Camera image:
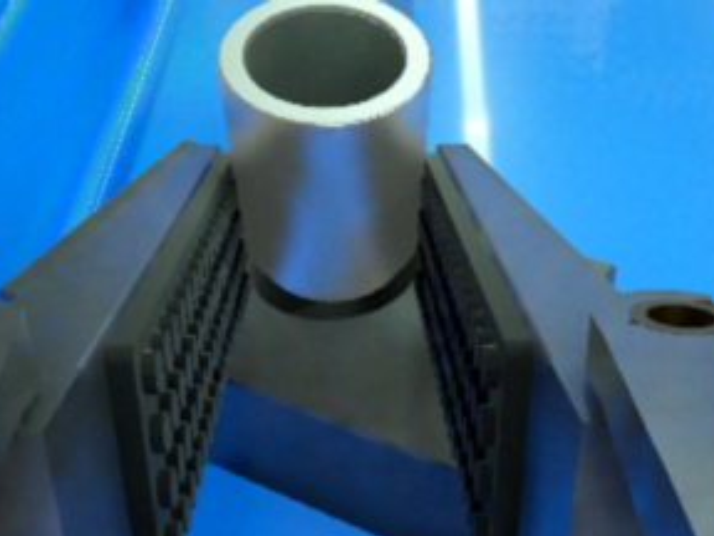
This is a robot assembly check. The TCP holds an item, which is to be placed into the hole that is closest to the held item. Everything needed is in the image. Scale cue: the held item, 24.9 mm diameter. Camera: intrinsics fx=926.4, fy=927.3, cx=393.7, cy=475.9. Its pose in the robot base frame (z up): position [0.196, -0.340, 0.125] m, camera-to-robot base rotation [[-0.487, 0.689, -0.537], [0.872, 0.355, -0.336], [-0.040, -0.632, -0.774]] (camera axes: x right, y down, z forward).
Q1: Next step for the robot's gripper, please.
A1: Tilt the item's upper end 3.2 degrees to the left and 8.9 degrees further from the camera, pivoting on its leading end. Shift the item 11.7 mm further from the camera. Then slide it straight in.

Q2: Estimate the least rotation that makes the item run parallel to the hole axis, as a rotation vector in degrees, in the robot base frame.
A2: [8, -5, 0]

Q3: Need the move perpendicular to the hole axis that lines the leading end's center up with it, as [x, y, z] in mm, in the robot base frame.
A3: [-9.5, -6.7, 0.0]

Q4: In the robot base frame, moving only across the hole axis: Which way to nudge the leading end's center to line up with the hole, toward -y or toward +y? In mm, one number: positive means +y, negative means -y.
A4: -6.7

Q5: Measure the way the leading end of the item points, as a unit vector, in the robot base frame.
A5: [-0.09, -0.13, -0.99]

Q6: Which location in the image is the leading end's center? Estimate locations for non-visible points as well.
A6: (331, 247)

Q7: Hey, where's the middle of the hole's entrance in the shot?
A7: (334, 263)

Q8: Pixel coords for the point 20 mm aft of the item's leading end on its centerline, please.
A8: (327, 132)

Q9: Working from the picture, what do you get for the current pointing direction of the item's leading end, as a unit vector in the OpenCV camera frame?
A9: [-0.03, 0.51, 0.86]

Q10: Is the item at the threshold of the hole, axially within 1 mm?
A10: No

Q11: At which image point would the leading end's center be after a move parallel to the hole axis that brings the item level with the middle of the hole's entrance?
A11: (339, 310)

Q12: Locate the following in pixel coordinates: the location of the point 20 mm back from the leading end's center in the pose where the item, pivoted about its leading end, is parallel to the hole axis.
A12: (317, 118)
